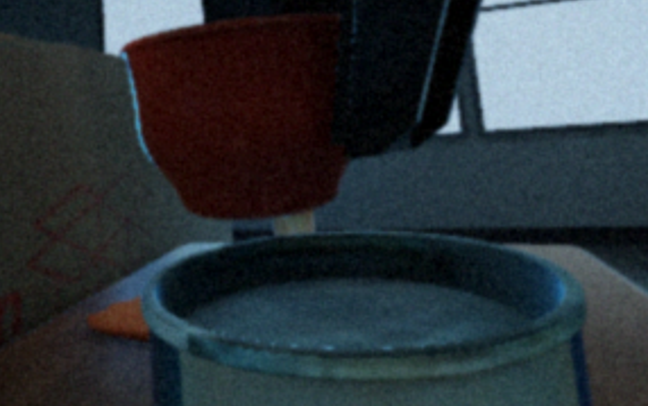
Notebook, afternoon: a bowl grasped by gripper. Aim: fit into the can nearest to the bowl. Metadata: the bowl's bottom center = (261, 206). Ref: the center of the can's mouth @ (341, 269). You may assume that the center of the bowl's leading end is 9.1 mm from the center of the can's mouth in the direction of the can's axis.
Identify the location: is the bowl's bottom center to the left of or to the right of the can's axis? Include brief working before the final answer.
Bottom at (261, 206), can at (341, 269)
Gap along the axis ≈ 9.1 mm
Pushed straight in, it lands at (265, 255)
Its miss has a component of 74.4 px to the left
Scale that way ≈ 5.81 px/mm
Offset = 74.4 / 5.81 = 12.8 mm
Final answer: left

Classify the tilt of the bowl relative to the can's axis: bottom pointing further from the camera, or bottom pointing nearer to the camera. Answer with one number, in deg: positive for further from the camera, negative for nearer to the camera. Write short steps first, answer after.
If it were straight, the bowl would be seen about 82° from end-on
It's seen about 79° from end-on
Its tail end leans 82 - 79 = 3° nearer to the camera, so its bottom points further from the camera
Final answer: 3

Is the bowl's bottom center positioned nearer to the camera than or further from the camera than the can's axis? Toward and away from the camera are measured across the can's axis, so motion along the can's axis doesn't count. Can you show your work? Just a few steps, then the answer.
Bottom at (261, 206), can at (341, 269)
Gap along the axis ≈ 9.1 mm
Pushed straight in, it lands at (265, 255)
Its miss has a component of 16.6 px further from the camera
Scale that way ≈ 1.46 px/mm
Offset = 16.6 / 1.46 = 11.4 mm
Final answer: further

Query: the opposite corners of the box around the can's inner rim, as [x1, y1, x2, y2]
[156, 232, 560, 346]

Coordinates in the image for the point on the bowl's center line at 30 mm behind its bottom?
(244, 48)

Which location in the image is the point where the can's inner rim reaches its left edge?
(160, 276)

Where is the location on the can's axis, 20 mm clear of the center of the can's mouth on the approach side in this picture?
(329, 144)

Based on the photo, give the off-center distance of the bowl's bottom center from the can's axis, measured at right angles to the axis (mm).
17.1 mm

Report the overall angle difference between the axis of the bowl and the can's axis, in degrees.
3°
